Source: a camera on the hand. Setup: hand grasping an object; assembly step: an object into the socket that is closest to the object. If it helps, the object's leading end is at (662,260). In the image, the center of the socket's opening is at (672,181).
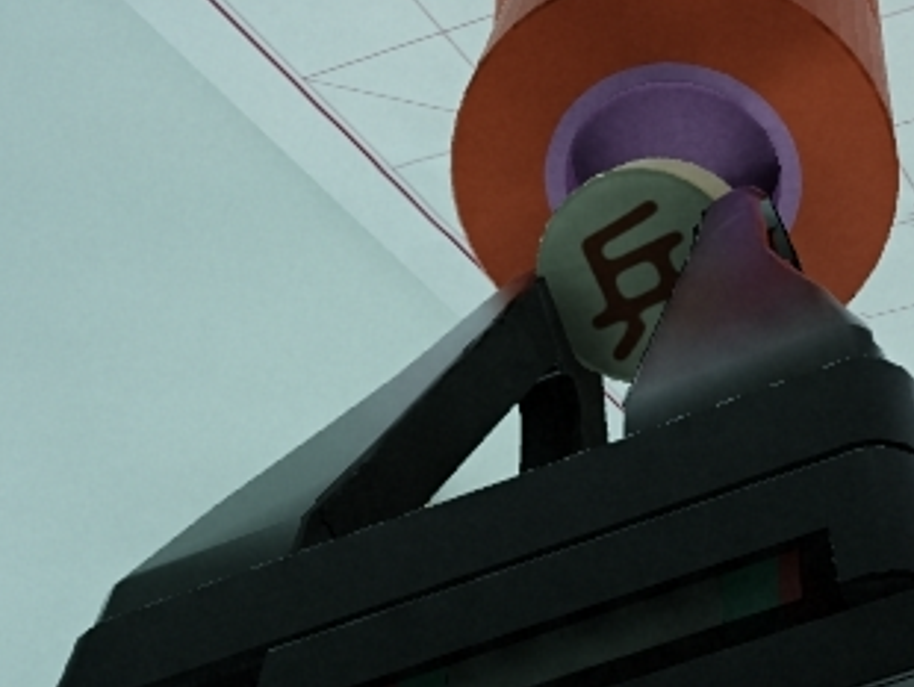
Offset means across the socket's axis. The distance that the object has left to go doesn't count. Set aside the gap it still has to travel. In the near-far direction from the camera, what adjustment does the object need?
Move it nearer the camera.

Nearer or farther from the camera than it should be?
farther

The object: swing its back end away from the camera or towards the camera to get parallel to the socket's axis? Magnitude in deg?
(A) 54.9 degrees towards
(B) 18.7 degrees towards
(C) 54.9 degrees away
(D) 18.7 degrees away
D

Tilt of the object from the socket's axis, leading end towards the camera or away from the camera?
Away

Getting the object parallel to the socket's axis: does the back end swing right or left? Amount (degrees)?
Right, 10.3 degrees
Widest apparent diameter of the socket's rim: 217 px
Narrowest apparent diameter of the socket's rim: 194 px
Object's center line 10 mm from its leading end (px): (644,273)
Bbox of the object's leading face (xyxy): [563, 157, 764, 363]
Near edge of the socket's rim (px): (686,82)
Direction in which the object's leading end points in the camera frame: [0.20, 0.00, 0.98]
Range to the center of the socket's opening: 22.1 cm
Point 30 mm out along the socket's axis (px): (655,302)
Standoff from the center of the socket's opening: 14 mm
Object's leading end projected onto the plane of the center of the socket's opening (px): (670,205)
